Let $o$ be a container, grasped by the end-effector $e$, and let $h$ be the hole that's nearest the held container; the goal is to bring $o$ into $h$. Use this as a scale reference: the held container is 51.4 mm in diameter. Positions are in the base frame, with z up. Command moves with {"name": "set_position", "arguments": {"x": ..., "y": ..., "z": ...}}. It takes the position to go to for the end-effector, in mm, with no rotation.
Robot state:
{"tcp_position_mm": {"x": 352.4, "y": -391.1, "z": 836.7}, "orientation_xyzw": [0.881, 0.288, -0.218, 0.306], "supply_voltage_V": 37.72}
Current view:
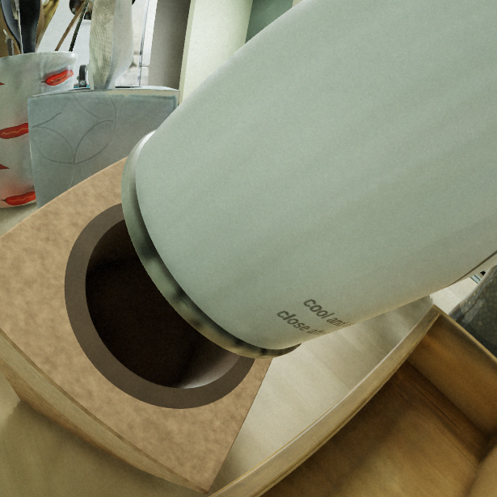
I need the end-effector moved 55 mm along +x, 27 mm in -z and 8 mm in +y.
{"name": "set_position", "arguments": {"x": 407.4, "y": -383.1, "z": 809.7}}
